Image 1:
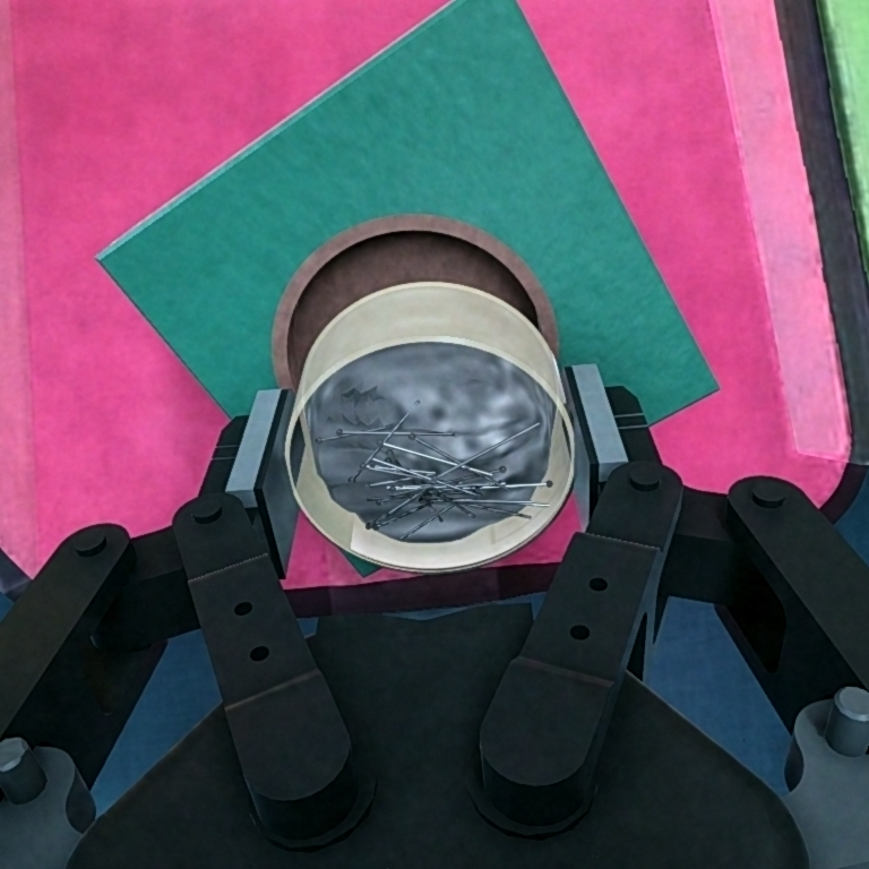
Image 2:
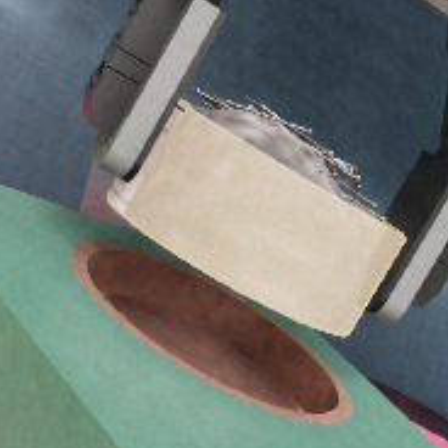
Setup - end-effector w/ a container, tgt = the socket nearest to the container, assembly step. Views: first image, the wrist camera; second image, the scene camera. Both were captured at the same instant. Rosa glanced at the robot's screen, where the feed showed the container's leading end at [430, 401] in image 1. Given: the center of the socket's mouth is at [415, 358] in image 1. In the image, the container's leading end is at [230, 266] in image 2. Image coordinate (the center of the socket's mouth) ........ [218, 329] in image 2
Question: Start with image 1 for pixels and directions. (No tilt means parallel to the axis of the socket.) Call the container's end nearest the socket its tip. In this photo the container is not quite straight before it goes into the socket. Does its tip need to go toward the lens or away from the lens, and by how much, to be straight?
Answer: Away from the lens, 6°

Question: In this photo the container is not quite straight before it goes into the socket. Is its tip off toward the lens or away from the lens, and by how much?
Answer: Toward the lens, 6°

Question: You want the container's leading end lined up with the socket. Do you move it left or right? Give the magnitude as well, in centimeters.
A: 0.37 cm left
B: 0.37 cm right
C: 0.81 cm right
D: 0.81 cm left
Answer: A

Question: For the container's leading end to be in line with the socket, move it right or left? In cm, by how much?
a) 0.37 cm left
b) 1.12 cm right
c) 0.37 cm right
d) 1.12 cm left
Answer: a

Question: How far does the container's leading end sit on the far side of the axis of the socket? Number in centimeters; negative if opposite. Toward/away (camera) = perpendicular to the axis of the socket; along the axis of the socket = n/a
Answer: 0.53
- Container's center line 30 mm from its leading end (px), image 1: [430, 481]
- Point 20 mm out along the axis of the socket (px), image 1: [413, 394]
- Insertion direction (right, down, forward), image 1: [0.00, -0.46, 0.89]
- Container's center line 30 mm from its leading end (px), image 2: [301, 144]
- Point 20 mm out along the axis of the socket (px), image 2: [266, 251]
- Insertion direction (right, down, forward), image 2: [-0.55, 0.82, 0.19]
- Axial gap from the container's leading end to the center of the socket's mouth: 1.21 cm
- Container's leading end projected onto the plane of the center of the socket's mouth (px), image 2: [202, 312]
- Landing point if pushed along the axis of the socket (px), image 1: [430, 379]
